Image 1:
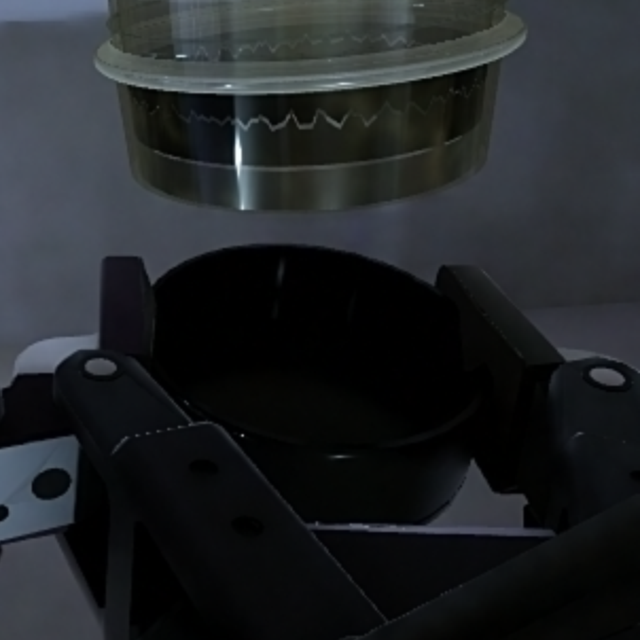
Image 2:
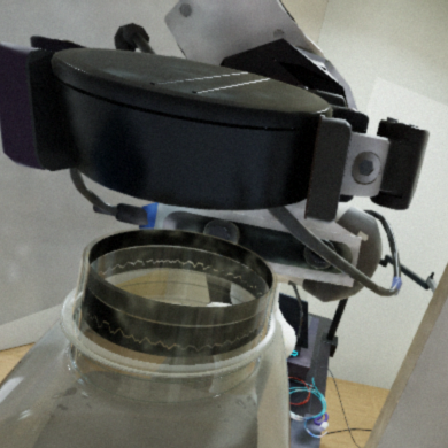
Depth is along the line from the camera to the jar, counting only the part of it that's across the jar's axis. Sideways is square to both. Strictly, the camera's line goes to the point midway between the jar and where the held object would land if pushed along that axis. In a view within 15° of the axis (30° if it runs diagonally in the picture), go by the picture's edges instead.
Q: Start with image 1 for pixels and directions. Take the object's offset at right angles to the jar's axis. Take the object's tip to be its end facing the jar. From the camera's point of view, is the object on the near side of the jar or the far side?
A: The far side.

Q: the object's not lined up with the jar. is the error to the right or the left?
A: to the right

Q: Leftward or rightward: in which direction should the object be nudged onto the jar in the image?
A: Leftward

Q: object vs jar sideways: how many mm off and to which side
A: 1 mm, right

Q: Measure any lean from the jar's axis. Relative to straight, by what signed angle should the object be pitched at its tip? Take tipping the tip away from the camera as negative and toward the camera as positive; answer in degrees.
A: -8°

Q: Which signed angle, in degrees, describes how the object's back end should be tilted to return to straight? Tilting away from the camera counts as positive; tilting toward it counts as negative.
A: -8°

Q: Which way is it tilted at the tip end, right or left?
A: right

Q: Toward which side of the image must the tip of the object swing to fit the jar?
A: Left
